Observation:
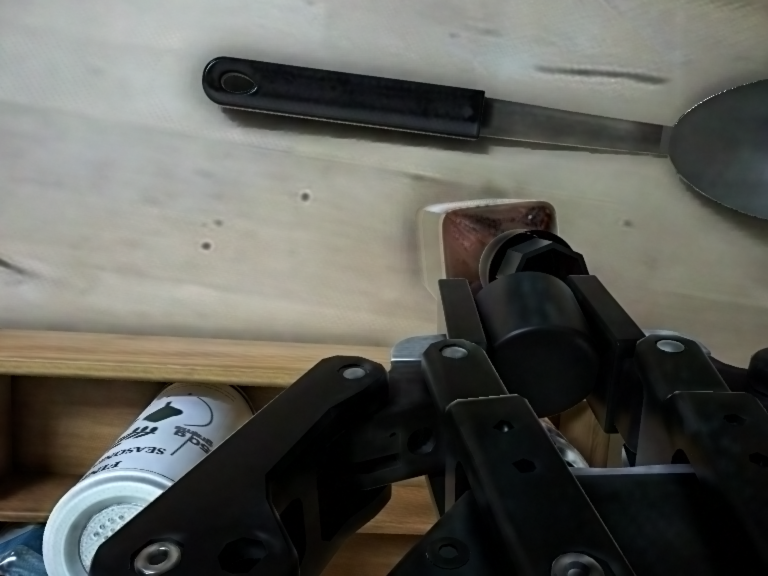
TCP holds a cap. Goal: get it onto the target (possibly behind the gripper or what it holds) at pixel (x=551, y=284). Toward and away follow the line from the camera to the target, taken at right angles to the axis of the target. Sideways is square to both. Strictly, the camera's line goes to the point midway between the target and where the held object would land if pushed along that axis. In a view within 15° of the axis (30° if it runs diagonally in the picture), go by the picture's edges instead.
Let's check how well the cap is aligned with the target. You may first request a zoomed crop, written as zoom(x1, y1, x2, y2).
zoom(360, 130, 670, 440)
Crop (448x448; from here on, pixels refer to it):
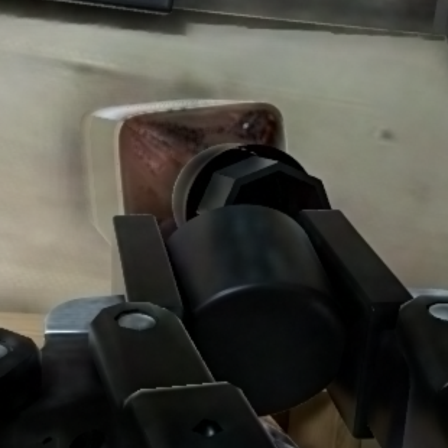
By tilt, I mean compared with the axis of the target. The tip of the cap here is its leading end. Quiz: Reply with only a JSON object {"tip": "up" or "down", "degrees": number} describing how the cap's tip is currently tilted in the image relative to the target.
{"tip": "up", "degrees": 25}
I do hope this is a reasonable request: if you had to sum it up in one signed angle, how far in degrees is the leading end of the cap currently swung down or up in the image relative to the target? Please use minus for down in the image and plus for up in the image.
+25°
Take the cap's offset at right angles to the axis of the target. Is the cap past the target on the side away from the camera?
No
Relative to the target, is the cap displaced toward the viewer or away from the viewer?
Toward the viewer
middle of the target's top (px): (276, 222)
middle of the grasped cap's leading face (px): (233, 270)
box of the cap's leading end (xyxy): [153, 204, 313, 330]
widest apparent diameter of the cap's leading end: 163 px
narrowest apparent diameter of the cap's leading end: 123 px
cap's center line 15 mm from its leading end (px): (252, 332)
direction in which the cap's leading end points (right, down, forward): [-0.03, -0.59, 0.81]
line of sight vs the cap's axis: 40 degrees
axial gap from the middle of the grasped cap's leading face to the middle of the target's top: 14.7 mm
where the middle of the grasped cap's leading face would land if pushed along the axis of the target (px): (211, 255)
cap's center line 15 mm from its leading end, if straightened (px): (259, 288)
